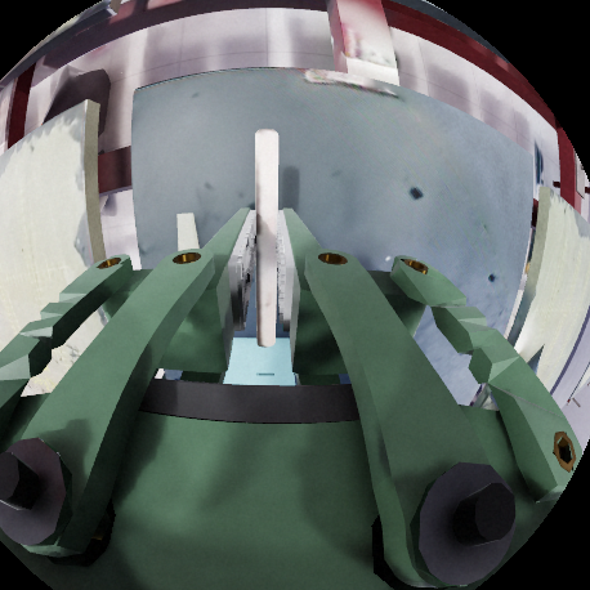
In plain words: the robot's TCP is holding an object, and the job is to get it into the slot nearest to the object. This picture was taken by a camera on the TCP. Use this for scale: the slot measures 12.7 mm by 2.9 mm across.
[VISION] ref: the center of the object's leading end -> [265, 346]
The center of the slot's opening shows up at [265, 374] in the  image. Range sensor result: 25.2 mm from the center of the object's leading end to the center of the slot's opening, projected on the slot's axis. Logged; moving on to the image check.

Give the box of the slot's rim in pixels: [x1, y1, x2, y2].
[255, 372, 274, 375]
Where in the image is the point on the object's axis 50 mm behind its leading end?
[266, 268]
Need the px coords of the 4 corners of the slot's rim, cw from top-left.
[256, 372], [274, 372], [274, 375], [255, 375]
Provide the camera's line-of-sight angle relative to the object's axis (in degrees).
56 degrees
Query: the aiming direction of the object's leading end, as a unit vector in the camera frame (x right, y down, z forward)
[0.00, 0.90, 0.43]
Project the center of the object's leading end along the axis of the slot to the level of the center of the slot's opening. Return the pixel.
[266, 377]
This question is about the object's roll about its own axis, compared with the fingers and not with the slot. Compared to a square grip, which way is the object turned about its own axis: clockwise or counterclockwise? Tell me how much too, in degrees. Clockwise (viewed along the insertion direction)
Can't tell exactly from this view: probably between 6 degrees clockwise and 23 degrees counterclockwise. A closer look or another angle would help.
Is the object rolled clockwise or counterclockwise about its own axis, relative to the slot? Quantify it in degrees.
Hard to tell from this view: somewhere between 6 degrees clockwise and 22 degrees counterclockwise. A closer look or another angle would help.
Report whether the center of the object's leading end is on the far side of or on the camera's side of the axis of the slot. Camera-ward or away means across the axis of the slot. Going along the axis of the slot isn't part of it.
camera's side
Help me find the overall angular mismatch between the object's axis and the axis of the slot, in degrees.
0 degrees
